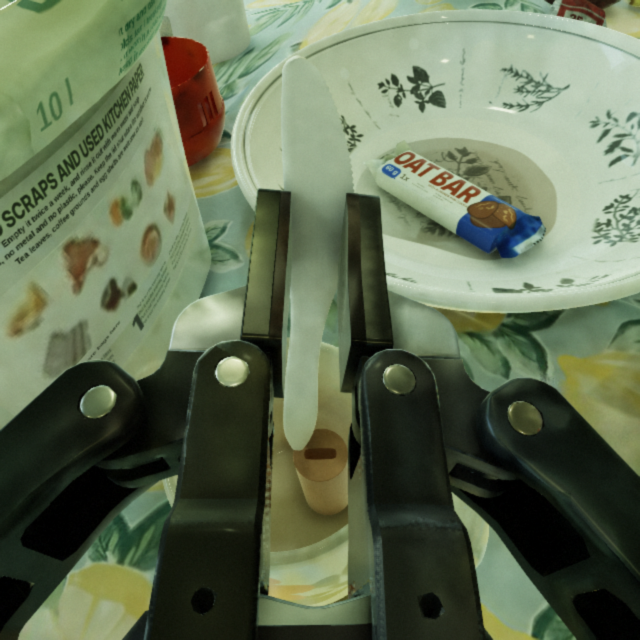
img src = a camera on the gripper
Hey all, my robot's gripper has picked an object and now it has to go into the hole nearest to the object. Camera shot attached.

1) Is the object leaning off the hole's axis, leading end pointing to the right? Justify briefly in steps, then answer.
Leading end at (297, 448)
50 mm back along its center line: (301, 389)
If it were straight, that would be at (280, 389)
The difference has a component of 20.9 px to the right
At about 2.98 px/mm, that's 20.9 / 2.98 = 7.0 mm
Its back end leans asin(7.0 / 50) = 8° that way, so its leading end points to the left
=> no
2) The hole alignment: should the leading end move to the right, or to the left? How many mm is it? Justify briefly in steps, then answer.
Leading end at (297, 448), hole at (320, 453)
Gap along the axis ≈ 4.4 mm
Pushed straight in, it lands at (298, 453)
Its miss has a component of 20.6 px to the left
Scale that way ≈ 2.37 px/mm
Offset = 20.6 / 2.37 = 8.7 mm
=> right, 8.7 mm
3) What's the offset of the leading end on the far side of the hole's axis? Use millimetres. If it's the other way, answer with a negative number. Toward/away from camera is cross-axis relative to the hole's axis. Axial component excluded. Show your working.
Leading end at (297, 448), hole at (320, 453)
Gap along the axis ≈ 4.4 mm
Pushed straight in, it lands at (298, 453)
Its miss has a component of 6.5 px further from the camera
Scale that way ≈ 2.24 px/mm
Offset = 6.5 / 2.24 = 2.9 mm
=> 2.9
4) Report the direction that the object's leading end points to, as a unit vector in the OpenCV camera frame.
[-0.06, 0.61, 0.79]
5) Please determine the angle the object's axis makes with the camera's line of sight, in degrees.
23 degrees
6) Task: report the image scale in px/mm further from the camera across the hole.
2.3
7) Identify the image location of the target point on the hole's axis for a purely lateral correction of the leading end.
(319, 449)
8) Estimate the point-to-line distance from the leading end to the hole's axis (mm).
9.2 mm
